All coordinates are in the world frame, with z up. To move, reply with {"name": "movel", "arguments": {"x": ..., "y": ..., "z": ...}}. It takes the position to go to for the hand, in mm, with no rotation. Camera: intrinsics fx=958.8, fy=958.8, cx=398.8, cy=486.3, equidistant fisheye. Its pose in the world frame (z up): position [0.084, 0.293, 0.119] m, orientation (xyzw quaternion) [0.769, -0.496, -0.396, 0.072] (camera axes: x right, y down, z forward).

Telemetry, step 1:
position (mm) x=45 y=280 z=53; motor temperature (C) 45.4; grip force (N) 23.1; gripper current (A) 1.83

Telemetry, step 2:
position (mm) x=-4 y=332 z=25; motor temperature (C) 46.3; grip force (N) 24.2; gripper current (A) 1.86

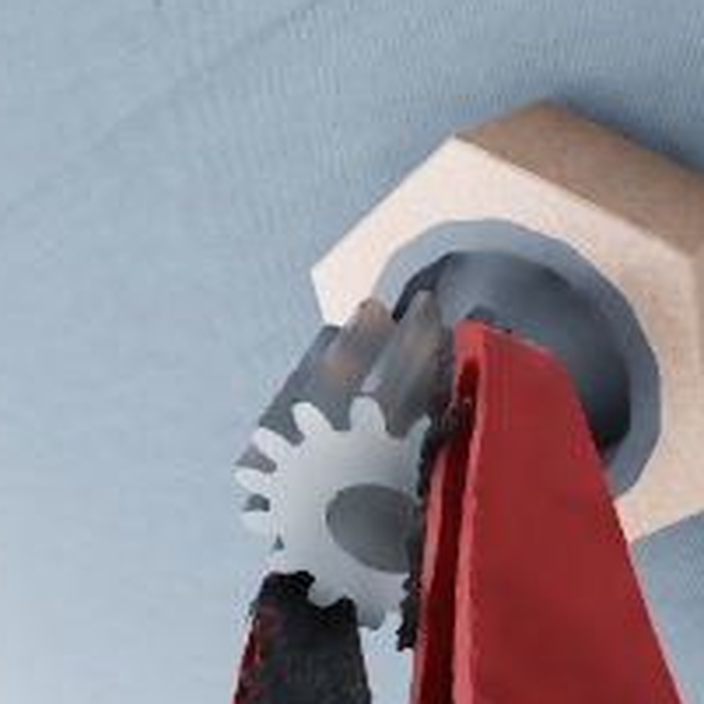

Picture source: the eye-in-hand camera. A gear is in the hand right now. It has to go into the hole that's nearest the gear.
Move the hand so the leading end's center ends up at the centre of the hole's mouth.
{"name": "movel", "arguments": {"x": -5, "y": 329, "z": 7}}
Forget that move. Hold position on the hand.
{"name": "movel", "arguments": {"x": -4, "y": 332, "z": 25}}
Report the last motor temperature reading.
46.3 C
